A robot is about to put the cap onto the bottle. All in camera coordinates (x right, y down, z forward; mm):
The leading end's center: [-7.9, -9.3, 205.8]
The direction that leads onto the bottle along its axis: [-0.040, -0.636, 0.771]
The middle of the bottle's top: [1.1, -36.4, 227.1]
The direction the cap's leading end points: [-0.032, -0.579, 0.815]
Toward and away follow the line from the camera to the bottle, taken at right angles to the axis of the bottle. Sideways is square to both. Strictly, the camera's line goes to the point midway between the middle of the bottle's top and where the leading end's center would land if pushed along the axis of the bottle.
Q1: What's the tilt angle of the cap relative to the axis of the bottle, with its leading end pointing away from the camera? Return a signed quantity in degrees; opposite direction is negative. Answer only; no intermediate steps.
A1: +4
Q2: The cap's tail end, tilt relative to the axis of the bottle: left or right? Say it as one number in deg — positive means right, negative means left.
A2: 0
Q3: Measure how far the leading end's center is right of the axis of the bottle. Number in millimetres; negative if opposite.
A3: -10.6
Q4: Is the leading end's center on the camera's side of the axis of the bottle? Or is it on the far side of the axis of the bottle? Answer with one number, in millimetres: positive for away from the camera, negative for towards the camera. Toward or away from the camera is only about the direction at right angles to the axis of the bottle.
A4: +7.0
